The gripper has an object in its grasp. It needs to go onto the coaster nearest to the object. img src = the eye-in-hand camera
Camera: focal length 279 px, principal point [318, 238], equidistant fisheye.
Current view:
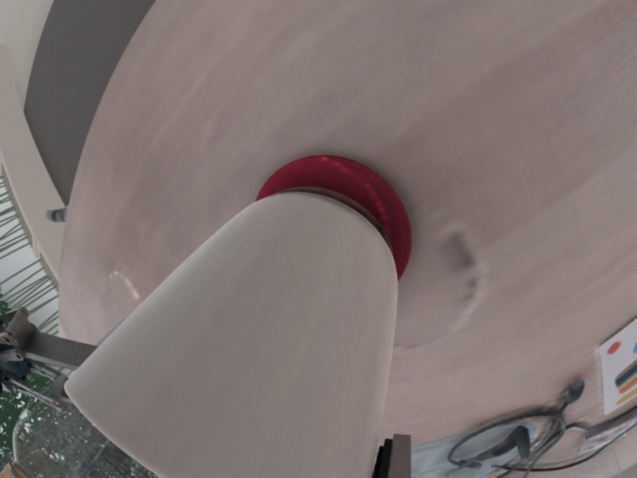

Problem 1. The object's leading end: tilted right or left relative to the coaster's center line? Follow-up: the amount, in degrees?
0 deg
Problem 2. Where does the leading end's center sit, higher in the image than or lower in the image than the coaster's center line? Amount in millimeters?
lower, 4.2 mm
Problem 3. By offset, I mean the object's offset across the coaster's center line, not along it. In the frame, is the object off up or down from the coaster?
down
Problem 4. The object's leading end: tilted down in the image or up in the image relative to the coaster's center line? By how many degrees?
up, 9 deg
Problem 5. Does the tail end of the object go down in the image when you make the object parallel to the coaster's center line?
no
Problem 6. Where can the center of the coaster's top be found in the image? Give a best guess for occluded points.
[325, 241]
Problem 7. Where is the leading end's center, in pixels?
[316, 257]
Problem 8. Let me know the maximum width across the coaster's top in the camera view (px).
167 px
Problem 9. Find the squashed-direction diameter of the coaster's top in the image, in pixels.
147 px
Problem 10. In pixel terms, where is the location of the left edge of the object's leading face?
[250, 246]
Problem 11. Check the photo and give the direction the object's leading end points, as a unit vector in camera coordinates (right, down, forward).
[0.29, -0.54, 0.79]
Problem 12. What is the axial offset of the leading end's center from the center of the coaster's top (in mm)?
10.6 mm
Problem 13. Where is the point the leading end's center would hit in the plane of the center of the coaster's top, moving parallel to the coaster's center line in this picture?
[322, 247]
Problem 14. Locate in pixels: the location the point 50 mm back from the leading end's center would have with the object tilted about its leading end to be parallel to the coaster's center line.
[274, 321]
